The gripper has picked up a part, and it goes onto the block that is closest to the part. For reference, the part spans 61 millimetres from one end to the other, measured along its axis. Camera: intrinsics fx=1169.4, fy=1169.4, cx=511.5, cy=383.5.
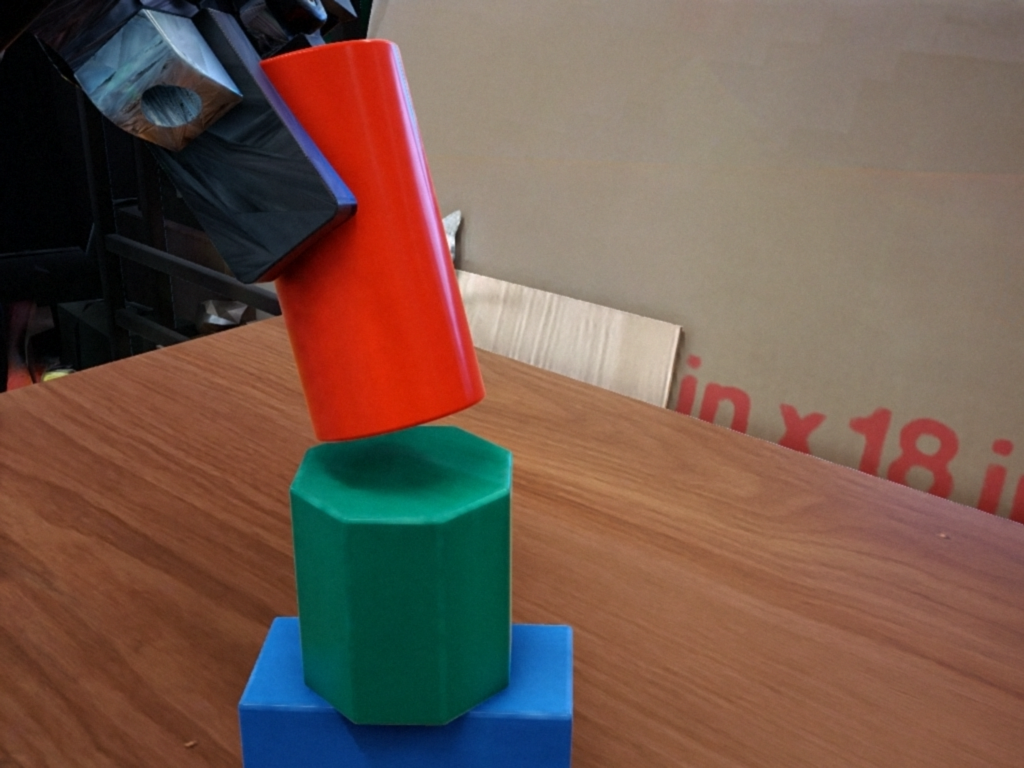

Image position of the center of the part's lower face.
(402, 418)

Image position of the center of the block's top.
(403, 467)

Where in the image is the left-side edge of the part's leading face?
(316, 440)

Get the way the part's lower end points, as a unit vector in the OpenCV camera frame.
[0.24, 0.96, 0.12]

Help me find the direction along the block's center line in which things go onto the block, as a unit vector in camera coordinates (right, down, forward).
[0.00, 0.93, 0.37]

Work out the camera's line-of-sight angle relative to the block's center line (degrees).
65 degrees

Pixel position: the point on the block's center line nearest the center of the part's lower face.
(402, 419)

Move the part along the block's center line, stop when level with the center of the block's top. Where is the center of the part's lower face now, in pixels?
(403, 466)

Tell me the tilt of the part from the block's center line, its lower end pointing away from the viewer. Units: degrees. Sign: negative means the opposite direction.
-16
